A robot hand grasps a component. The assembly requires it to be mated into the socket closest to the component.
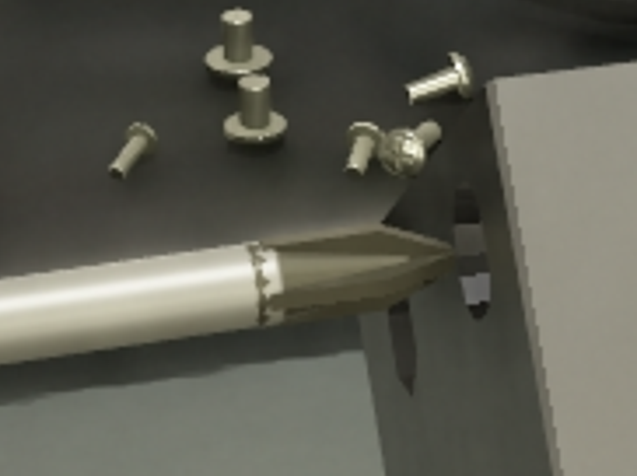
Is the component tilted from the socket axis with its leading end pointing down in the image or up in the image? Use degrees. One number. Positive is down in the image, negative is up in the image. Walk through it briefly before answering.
Leading end at (452, 256)
20 mm back along its center line: (159, 298)
If it were straight, that would be at (159, 294)
The difference has a component of 4.5 px down in the image
At about 15.12 px/mm, that's 4.5 / 15.12 = 0.3 mm
Its back end leans asin(0.3 / 20) = 1° that way, so its leading end points up in the image
=> -1
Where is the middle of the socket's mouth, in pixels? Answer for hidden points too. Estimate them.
(471, 251)
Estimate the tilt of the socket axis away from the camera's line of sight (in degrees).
78°
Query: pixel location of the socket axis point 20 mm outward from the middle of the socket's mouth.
(178, 289)
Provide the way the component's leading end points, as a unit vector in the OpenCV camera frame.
[0.96, -0.14, 0.24]
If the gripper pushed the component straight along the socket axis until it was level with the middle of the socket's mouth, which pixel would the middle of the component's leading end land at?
(472, 254)
